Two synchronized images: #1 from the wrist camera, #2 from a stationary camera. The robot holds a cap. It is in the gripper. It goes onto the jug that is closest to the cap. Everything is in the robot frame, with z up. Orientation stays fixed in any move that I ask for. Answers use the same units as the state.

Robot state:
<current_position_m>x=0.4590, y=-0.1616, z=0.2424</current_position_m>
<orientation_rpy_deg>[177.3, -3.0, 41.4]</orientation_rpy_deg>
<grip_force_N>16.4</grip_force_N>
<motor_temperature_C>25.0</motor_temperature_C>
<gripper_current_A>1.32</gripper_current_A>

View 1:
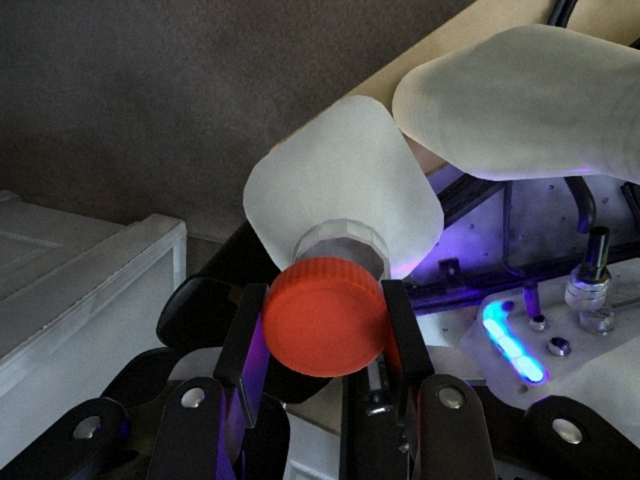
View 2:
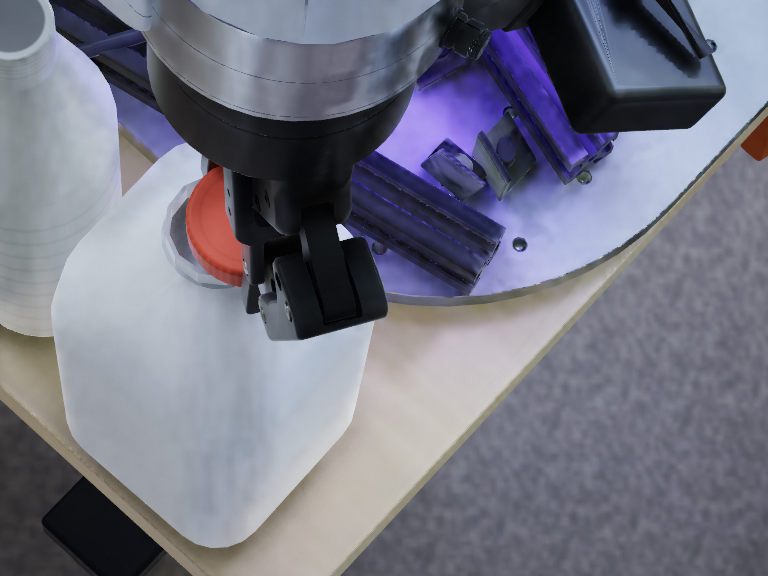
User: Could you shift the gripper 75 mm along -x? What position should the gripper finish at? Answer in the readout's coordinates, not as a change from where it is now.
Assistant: x=0.3840, y=-0.1616, z=0.2424
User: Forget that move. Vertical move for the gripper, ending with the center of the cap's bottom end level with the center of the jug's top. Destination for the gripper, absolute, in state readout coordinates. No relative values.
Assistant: x=0.4590, y=-0.1616, z=0.2391
